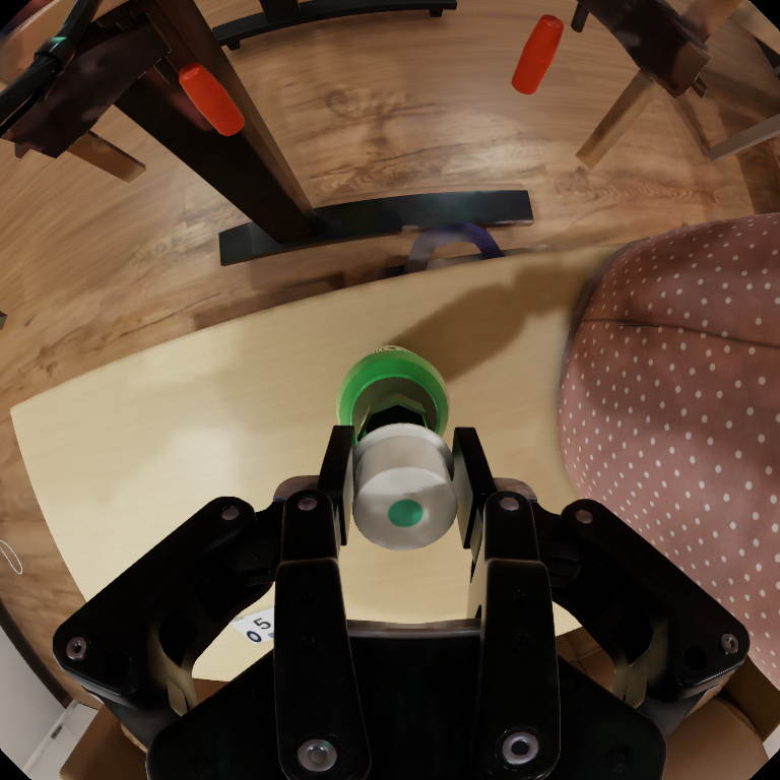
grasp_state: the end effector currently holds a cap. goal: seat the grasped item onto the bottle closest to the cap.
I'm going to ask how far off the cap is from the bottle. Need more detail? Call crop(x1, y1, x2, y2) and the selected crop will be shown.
crop(300, 350, 490, 540)
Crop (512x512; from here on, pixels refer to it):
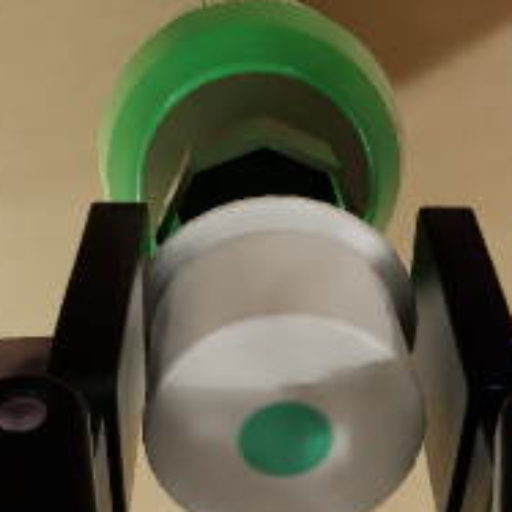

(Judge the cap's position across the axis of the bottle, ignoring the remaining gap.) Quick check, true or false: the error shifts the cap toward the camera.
False

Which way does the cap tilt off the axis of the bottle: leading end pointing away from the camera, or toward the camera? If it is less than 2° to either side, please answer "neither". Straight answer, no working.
toward

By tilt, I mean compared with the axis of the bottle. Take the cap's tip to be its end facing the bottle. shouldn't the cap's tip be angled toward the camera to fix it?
no
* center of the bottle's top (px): (261, 242)
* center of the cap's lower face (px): (273, 326)
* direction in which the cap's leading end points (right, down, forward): [-0.04, -0.31, 0.95]
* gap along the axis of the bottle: 14.6 mm
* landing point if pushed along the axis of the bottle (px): (268, 289)
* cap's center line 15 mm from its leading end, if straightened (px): (279, 374)
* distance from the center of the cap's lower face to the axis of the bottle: 6.9 mm
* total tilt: 10°
